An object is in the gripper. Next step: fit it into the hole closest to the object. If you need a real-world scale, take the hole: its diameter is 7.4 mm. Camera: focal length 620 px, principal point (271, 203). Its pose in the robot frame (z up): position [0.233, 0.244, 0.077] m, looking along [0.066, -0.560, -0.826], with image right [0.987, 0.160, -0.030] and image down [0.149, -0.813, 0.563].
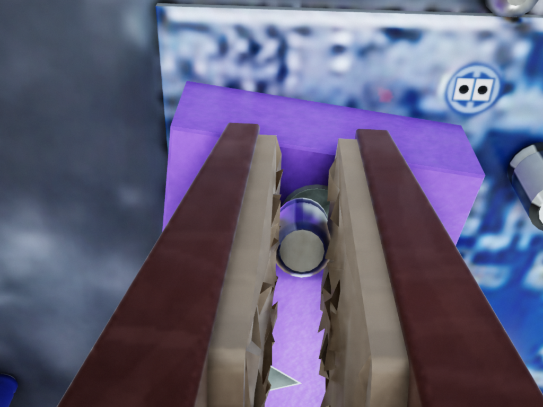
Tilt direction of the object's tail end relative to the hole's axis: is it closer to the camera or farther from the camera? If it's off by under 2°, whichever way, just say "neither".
closer

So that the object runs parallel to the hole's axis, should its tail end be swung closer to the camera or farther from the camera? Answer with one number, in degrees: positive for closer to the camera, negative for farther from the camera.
-20

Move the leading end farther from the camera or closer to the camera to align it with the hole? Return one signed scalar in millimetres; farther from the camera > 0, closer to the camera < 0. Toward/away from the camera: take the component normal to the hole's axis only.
-0.2

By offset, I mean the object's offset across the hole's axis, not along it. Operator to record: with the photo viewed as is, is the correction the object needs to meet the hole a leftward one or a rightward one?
Rightward

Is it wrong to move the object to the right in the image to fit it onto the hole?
No

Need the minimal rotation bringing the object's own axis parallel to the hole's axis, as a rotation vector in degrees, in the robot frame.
[19, 4, 0]

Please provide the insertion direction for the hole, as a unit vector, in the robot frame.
[0.00, 0.00, -1.00]

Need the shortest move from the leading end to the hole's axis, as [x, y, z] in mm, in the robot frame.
[1.6, 0.6, 0.0]

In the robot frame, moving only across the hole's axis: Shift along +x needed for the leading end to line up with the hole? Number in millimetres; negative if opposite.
1.6
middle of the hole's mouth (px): (315, 213)
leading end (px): (301, 221)
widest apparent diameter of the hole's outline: 61 px
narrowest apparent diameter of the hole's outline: 49 px
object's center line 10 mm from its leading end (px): (301, 248)
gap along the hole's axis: 1.3 mm
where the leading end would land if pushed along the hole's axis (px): (301, 215)
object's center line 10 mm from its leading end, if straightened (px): (302, 276)
